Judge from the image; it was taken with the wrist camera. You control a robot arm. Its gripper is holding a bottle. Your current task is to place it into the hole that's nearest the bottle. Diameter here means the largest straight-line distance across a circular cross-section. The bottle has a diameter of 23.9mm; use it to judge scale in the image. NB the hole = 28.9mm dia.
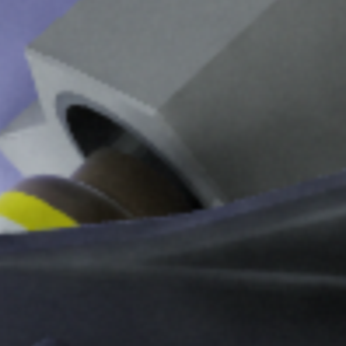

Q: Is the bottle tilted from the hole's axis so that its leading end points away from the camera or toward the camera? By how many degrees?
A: 10° away
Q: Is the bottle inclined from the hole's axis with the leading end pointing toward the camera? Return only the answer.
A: no
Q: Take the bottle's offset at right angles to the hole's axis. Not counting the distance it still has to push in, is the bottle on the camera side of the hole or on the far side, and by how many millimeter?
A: On the camera side, 6 mm.
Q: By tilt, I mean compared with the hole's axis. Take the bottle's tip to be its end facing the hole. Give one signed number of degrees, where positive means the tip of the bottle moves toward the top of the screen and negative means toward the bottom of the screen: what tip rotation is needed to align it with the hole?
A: -4
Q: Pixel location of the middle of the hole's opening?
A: [150, 197]
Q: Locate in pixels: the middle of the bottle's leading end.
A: [145, 202]
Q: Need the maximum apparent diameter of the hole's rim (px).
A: 243
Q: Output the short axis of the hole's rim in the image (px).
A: 59
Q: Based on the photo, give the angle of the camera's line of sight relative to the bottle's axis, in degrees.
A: 67
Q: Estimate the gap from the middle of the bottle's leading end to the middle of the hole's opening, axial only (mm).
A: 2
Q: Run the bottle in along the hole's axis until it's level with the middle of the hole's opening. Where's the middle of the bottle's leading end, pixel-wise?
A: [160, 188]
